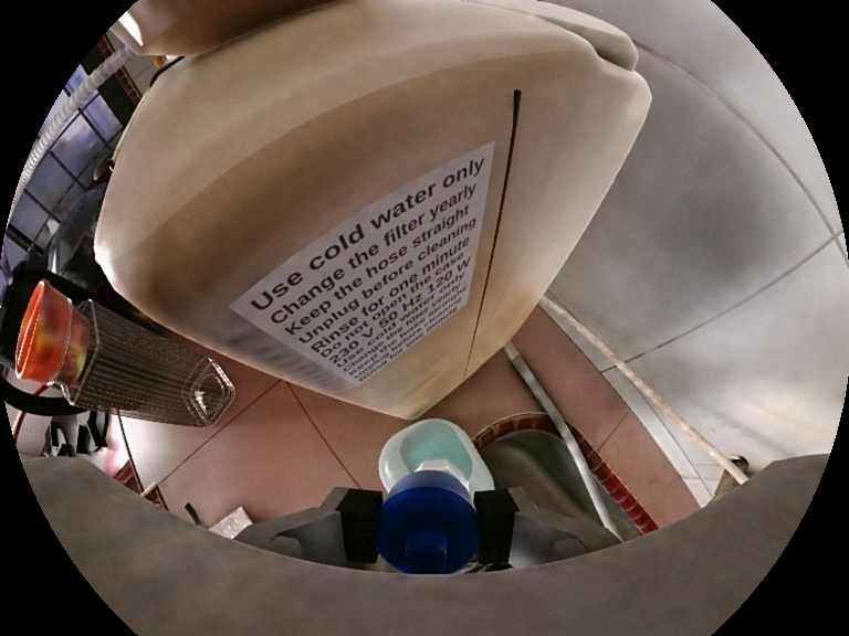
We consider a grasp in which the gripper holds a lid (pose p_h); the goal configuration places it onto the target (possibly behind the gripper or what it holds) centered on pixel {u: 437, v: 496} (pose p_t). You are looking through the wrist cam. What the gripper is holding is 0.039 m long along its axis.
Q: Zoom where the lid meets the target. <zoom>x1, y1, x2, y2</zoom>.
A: <zoom>350, 410, 530, 590</zoom>
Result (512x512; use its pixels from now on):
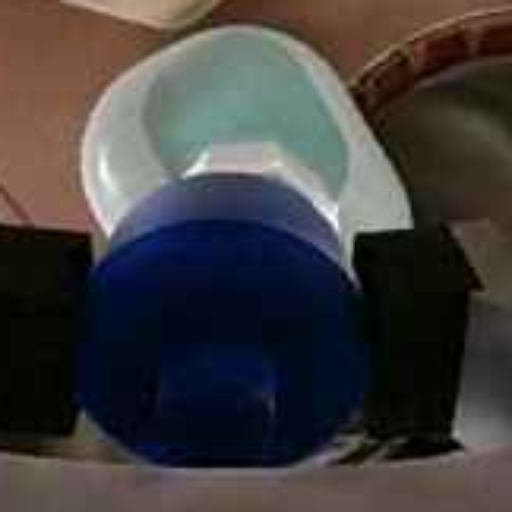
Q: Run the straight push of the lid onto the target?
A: No. Tilt the lid's back end 3° toward the top of the picture, pivoting on its leading end. Move the lid 2.7 mm to the right and 3.7 mm toward the top of the picture. Then push it straight on.
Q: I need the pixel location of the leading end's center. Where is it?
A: (224, 282)
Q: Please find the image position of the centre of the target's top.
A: (248, 247)
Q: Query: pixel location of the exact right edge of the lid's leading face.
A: (348, 279)
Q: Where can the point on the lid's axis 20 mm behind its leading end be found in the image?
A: (220, 346)
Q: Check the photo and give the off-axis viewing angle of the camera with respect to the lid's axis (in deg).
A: 19
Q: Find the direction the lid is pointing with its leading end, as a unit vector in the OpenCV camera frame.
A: [0.04, 0.30, 0.95]
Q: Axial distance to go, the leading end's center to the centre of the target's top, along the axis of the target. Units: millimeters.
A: Can't tell exactly from nearly end-on: roughly 0 to 6 mm. A look from the side would settle it.
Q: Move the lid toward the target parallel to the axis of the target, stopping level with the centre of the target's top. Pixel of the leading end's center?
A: (225, 275)
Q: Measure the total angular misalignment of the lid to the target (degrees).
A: 3
